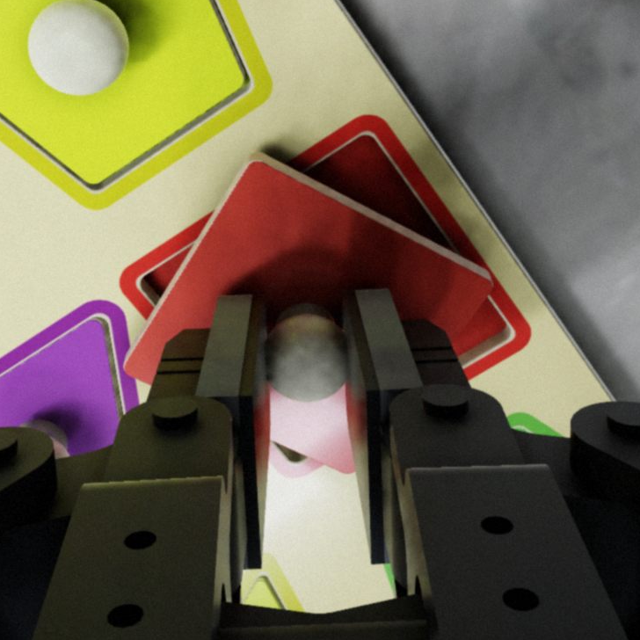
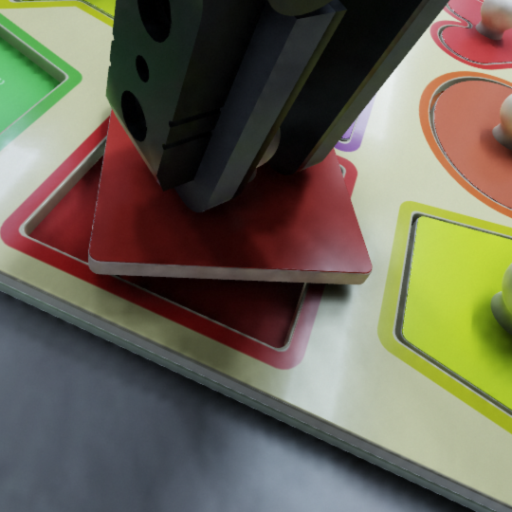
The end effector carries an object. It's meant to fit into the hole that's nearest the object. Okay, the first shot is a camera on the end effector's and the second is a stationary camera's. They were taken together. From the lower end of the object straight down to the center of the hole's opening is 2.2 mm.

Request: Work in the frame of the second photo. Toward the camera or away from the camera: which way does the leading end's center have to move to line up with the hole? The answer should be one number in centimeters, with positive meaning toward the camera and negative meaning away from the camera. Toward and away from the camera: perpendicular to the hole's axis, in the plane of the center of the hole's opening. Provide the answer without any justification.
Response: 0.3
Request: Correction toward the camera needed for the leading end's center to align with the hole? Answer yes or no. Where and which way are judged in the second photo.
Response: yes
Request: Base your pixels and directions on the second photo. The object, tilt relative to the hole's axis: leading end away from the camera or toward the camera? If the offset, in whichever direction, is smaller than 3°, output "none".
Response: none
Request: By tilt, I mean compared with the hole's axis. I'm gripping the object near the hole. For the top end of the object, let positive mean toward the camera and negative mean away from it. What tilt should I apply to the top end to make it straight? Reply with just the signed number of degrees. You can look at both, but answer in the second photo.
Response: 2
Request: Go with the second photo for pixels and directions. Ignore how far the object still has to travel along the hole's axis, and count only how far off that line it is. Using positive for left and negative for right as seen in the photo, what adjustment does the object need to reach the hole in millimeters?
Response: +3 mm
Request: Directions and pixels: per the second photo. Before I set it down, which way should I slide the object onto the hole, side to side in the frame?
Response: Left
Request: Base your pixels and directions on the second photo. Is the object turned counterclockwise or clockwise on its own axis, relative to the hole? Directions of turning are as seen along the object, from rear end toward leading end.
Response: counterclockwise
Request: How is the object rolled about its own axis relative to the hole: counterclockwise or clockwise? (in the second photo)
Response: counterclockwise
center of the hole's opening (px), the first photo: [328, 309]
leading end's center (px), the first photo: [305, 316]
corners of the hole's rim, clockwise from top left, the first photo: [134, 281], [368, 129], [516, 335], [293, 466]
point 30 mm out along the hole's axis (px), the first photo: [344, 428]
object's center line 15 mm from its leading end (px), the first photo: [308, 375]
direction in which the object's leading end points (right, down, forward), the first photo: [-0.02, -0.39, 0.92]
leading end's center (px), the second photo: [227, 180]
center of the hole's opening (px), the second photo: [207, 194]
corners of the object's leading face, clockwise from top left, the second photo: [115, 95], [316, 119], [367, 285], [87, 274]
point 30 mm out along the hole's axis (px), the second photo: [242, 43]
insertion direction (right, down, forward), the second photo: [-0.22, 0.63, 0.74]
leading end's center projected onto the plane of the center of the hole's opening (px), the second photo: [225, 188]
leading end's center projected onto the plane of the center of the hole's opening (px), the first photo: [304, 309]
